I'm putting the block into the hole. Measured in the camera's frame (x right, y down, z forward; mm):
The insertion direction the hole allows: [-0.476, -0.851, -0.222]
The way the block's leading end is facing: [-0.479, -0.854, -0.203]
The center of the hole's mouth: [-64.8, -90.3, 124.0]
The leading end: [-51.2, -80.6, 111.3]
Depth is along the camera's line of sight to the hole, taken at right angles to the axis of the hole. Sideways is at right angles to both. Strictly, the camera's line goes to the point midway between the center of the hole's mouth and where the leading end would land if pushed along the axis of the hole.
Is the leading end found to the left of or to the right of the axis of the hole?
right
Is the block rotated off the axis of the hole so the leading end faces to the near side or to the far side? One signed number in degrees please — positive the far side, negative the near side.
1
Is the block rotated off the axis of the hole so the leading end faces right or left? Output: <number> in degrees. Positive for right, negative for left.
0
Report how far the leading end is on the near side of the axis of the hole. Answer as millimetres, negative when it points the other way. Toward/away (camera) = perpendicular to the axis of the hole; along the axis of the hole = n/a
16.1
